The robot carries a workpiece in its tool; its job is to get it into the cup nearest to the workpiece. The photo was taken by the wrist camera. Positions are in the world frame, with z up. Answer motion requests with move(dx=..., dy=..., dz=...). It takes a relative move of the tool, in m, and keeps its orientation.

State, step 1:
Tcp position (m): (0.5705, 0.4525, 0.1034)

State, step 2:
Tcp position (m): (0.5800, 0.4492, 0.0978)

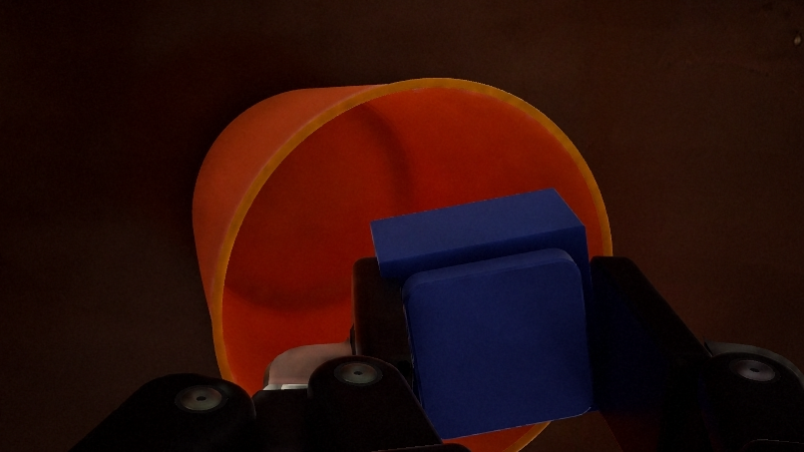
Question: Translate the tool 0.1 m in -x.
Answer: move(dx=-0.1000, dy=0.0000, dz=0.0000)
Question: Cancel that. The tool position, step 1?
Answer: (0.5705, 0.4525, 0.1034)
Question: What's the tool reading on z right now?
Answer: 0.0978
